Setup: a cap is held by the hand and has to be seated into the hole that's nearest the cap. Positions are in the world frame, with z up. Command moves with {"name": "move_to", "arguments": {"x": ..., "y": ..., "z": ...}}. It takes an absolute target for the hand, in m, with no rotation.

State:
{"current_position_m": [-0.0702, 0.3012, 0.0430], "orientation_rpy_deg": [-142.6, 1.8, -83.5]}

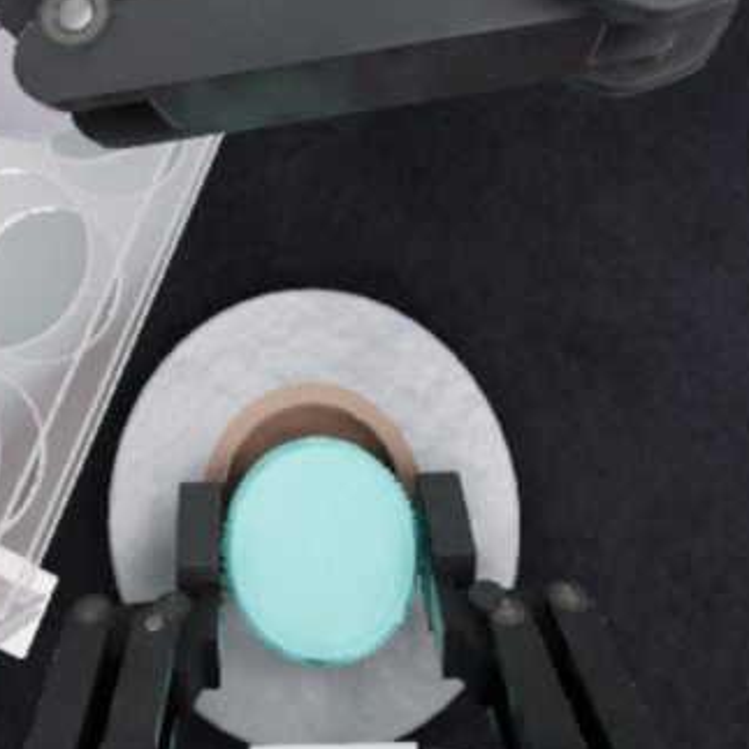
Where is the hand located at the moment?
[-0.0702, 0.3012, 0.0430]

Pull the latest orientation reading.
[-142.6, 1.8, -83.5]
